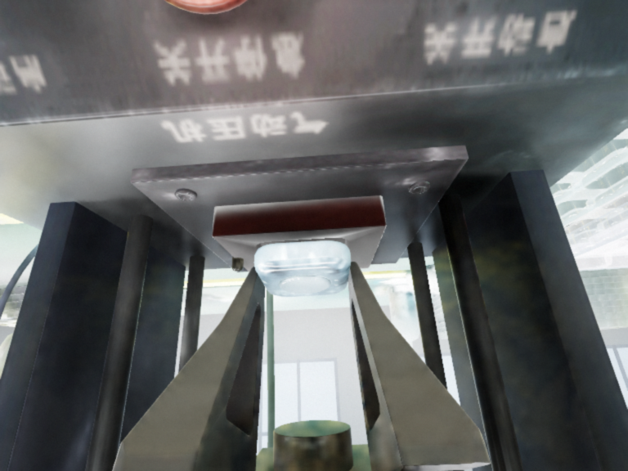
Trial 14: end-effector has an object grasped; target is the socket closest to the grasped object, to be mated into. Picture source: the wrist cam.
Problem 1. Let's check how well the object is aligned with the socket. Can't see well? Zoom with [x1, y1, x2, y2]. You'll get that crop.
[170, 70, 450, 350]
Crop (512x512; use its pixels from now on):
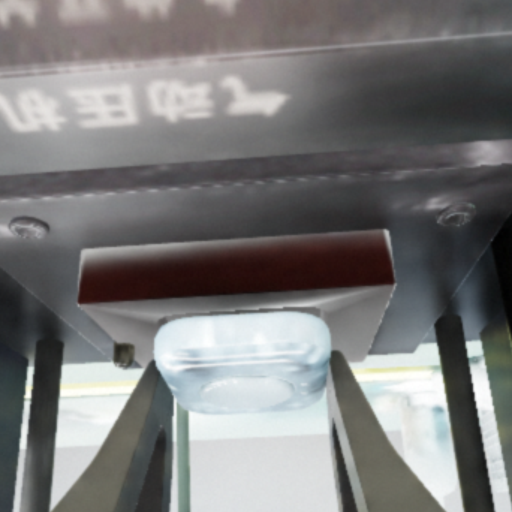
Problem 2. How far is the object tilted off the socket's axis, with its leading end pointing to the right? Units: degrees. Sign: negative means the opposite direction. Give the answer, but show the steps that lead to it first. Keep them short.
Leading end at [246, 351]
10 mm back along its center line: [247, 390]
If it were straight, that would be at [247, 391]
The difference has a component of 0.3 px to the left
At about 4.21 px/mm, that's 0.3 / 4.21 = 0.1 mm
Its back end leans asin(0.1 / 10) = 1° that way, so its leading end points to the right
So: 1
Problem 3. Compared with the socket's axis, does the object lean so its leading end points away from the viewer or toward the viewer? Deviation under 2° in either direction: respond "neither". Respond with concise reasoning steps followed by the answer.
If it were straight, the object would be seen about 74° from end-on
It's seen about 67° from end-on
Its back end leans 74 - 67 = 7° toward the viewer, so its leading end points away from the viewer
So: away
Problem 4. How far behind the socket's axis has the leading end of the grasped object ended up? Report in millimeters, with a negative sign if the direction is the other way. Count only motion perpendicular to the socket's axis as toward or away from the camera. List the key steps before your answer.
Leading end at [246, 351], socket at [247, 338]
Gap along the axis ≈ 13.5 mm
Pushed straight in, it lands at [244, 299]
Its miss has a component of 38.9 px toward the viewer
Scale that way ≈ 1.16 px/mm
Offset = 38.9 / 1.16 = 33.5 mm
So: -33.5
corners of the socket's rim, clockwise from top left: [150, 315], [329, 305], [321, 356], [185, 364]
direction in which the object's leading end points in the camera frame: [-0.04, -0.89, 0.46]
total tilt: 7°
